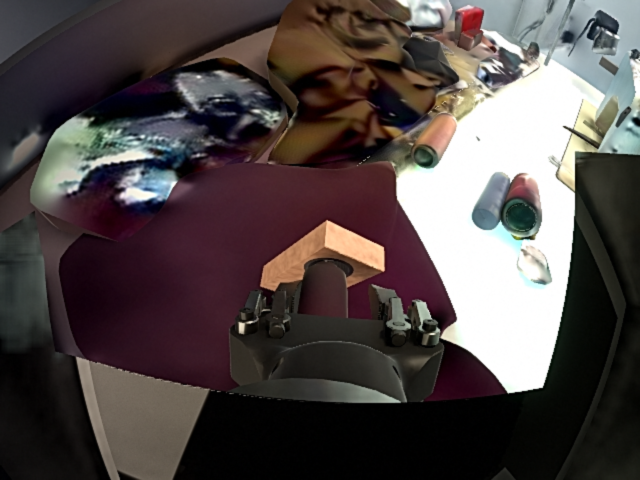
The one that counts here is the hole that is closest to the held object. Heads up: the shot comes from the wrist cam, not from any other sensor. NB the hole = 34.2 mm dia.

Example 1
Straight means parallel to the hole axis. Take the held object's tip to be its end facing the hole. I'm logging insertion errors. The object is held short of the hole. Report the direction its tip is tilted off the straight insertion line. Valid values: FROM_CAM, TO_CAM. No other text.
FROM_CAM
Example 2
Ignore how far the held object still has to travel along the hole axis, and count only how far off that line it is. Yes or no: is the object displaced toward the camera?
Yes
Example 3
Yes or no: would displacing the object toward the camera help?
No
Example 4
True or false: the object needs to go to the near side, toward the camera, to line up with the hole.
False
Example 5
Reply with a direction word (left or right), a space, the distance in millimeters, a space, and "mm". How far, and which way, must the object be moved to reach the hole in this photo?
right 2.4 mm
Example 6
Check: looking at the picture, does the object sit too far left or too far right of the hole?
Too far left
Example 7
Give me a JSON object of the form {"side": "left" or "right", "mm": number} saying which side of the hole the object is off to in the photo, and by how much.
{"side": "left", "mm": 2.4}
